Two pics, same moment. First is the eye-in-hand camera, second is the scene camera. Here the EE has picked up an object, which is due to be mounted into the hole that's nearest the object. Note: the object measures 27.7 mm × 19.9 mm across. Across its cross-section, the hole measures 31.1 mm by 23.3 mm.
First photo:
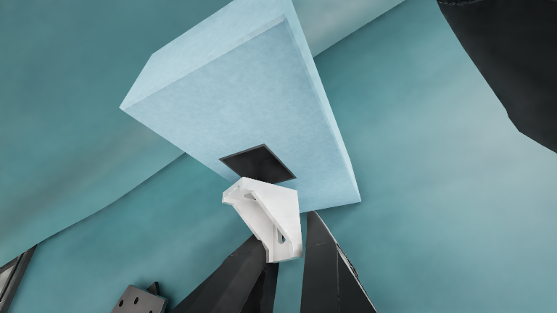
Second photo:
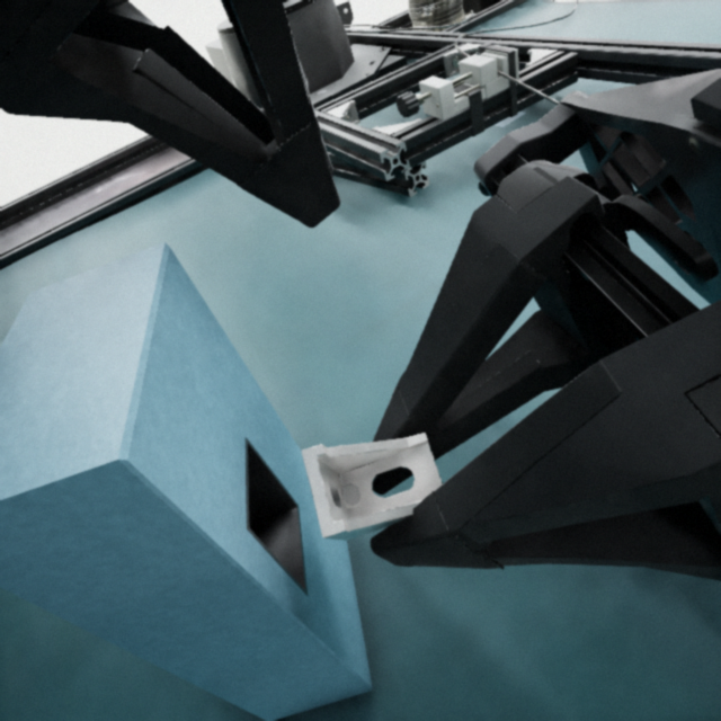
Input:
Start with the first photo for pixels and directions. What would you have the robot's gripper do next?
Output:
Roll the object 26.8° clockwise, as seen from its tail end. Then push it straight in.
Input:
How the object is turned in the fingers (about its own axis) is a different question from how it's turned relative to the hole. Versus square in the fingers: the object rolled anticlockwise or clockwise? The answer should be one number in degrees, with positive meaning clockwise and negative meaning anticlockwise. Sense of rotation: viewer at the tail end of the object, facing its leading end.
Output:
-25.9
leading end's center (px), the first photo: (260, 191)
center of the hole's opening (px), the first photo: (260, 169)
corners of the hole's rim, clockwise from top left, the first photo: (220, 160), (265, 145), (294, 177), (256, 187)
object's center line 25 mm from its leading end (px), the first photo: (260, 251)
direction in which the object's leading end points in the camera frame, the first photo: [-0.05, -0.84, 0.55]
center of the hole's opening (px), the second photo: (277, 516)
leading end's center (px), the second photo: (324, 498)
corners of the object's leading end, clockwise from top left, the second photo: (299, 447), (325, 465), (345, 540), (323, 541)
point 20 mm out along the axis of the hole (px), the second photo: (357, 490)
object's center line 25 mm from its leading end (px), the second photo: (426, 465)
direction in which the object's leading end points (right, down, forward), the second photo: [-0.95, 0.31, 0.03]
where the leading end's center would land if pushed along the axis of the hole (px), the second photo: (276, 514)
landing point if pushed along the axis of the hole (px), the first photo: (260, 169)
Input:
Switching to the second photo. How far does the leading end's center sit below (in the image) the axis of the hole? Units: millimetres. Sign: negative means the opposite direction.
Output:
-0.6
